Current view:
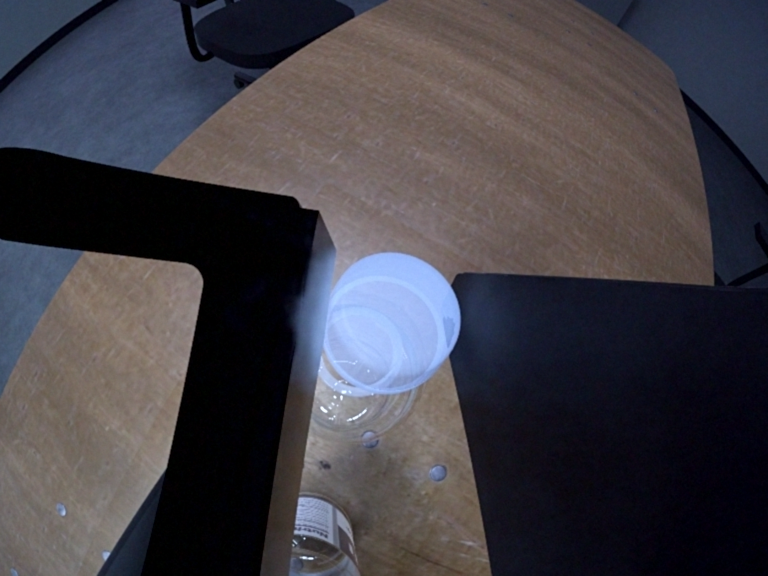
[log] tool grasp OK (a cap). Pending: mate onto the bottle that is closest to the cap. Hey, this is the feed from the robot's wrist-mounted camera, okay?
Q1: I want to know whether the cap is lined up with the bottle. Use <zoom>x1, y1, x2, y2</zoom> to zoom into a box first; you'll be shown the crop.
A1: <zoom>270, 220, 520, 470</zoom>
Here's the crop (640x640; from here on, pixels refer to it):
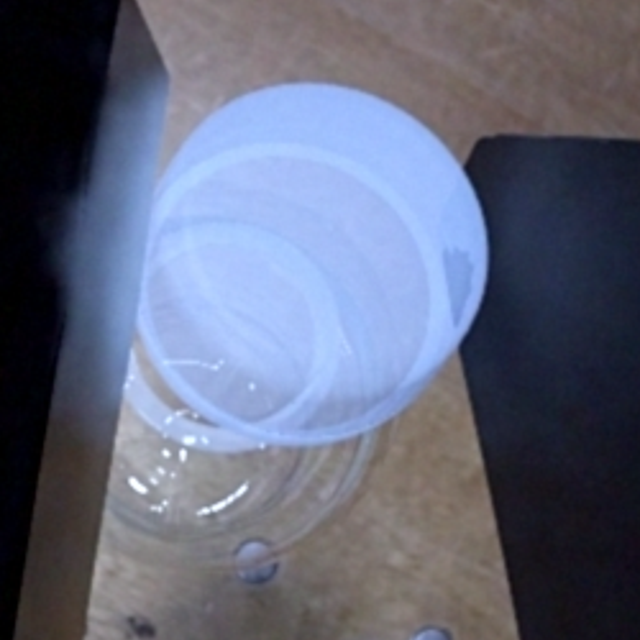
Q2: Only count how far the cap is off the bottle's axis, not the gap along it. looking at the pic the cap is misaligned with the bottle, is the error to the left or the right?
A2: to the right
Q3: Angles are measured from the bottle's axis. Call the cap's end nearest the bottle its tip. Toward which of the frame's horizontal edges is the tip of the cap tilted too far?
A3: Toward the bottom edge
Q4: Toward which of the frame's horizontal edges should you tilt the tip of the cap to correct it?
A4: Toward the top edge
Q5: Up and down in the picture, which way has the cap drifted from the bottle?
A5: Down
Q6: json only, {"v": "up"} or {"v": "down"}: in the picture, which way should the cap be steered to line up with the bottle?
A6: {"v": "up"}
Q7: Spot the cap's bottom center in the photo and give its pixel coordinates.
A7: x=293, y=286
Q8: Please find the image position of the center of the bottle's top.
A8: x=225, y=333
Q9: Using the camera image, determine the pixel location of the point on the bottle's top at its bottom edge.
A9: x=224, y=453
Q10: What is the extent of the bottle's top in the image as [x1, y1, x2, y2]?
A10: [106, 220, 341, 451]
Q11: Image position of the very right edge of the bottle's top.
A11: x=344, y=336
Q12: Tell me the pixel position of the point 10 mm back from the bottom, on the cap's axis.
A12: x=320, y=244
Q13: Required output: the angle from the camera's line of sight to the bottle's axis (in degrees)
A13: 12°
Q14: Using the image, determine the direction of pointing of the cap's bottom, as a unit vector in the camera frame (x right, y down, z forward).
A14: [-0.21, 0.43, 0.88]
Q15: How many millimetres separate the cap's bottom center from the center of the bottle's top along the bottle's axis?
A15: Unclear from nearly end-on: probably 31 to 44 mm. A look from the side would settle it.
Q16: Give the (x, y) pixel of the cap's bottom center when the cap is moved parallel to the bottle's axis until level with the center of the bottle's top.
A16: x=250, y=352
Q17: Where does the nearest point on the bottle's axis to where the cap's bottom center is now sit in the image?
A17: x=257, y=259
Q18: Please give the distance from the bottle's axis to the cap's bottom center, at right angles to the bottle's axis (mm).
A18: 3.9 mm
